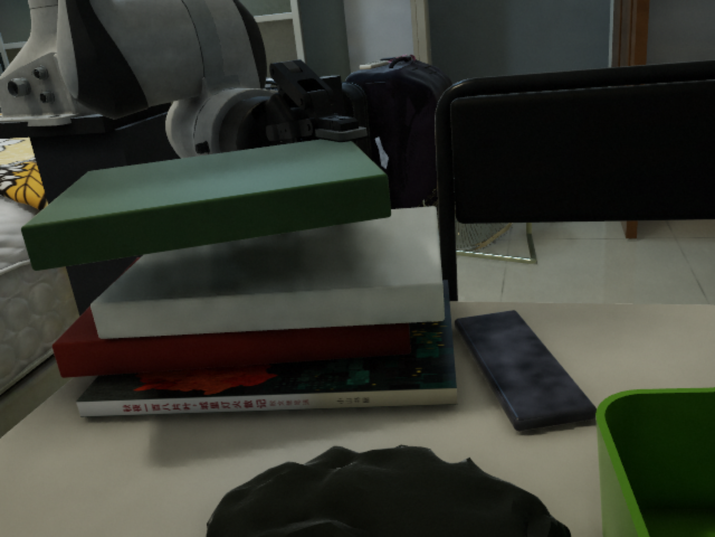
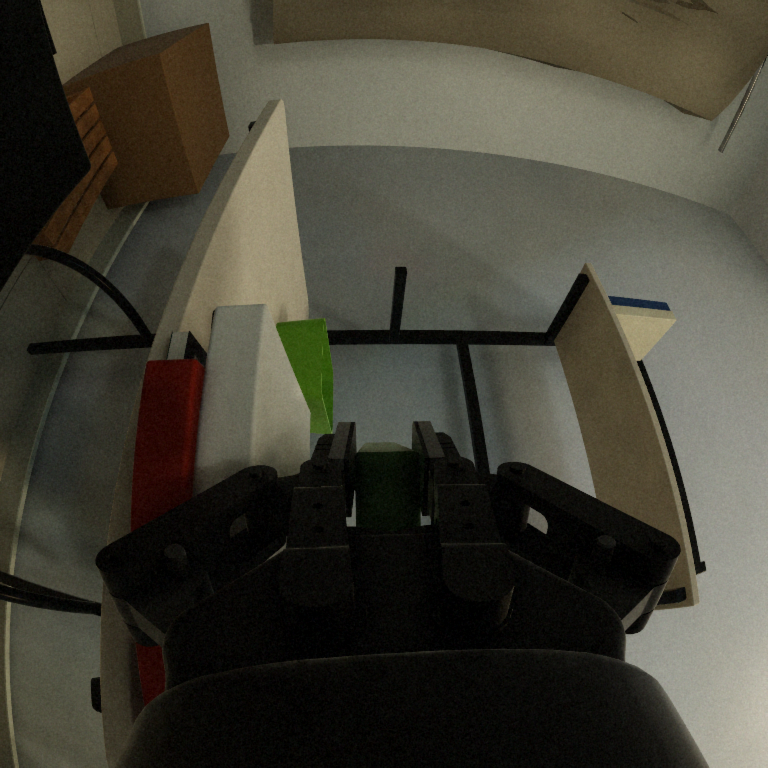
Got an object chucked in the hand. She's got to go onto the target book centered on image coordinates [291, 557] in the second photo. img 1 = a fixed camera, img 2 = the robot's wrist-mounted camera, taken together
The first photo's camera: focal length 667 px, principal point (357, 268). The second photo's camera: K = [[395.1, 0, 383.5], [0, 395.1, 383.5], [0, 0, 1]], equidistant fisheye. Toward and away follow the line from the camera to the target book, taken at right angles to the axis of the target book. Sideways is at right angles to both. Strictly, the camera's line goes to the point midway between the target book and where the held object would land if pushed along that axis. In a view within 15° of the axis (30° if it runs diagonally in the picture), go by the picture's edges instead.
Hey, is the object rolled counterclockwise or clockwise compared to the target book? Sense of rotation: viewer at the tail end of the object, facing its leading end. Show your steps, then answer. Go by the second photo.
Across its leading end, its midline runs from (360, 445) to (368, 720)
Matched to the target book, that would run from (361, 449) to (367, 739)
So it's rolled about 14° counterclockwise
Answer: Counterclockwise

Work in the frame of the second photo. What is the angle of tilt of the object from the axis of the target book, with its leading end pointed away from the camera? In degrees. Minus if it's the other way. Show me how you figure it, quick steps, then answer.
If it were straight, the object would be seen about 90° from end-on
It's seen about 88° from end-on
Its tail end leans 90 - 88 = 2° closer to the camera, so its leading end points farther from the camera
Answer: 2

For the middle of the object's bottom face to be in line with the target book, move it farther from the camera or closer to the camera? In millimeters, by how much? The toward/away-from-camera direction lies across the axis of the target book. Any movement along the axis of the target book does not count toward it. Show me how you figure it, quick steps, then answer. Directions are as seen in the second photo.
The second photo: leading end at (364, 603), target book at (291, 557)
The first photo: leading end at (222, 209), target book at (284, 248)
Let g be the gap along the axis, d the offset away from the second photo's camera, and s the offset downward in the second photo
s ≈ 25.0 mm
In the second photo it looks 39.7 mm out along the axis: 0.98 g + 0.18 d - 0.01 s = 39.7
In the first photo it looks 28.4 mm out along the axis: 0.95 g - 0.3 d + 0.12 s = 28.4
Solving: g = 35.6 mm, d = 28.1 mm
Answer: Closer, 28.1 mm

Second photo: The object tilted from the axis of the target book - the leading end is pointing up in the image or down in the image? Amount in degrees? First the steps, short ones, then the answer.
Leading end at (364, 603)
10 mm back along its center line: (382, 603)
If it were straight, that would be at (382, 603)
The difference has a component of 0.3 px down in the image
At about 1.71 px/mm, that's 0.3 / 1.71 = 0.2 mm
Its tail end leans asin(0.2 / 10) = 1° that way, so its leading end points up in the image
Answer: Up, 1°
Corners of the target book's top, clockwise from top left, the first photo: (88, 304), (174, 224), (436, 205), (442, 283)
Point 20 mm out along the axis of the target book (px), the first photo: (279, 219)
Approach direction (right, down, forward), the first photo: [0.10, 0.93, 0.37]
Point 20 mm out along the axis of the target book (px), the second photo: (330, 557)
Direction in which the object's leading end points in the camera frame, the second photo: [-1.00, 0.01, -0.03]
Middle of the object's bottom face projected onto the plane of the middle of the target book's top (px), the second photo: (300, 603)
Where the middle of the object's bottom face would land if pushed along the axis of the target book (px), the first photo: (232, 264)
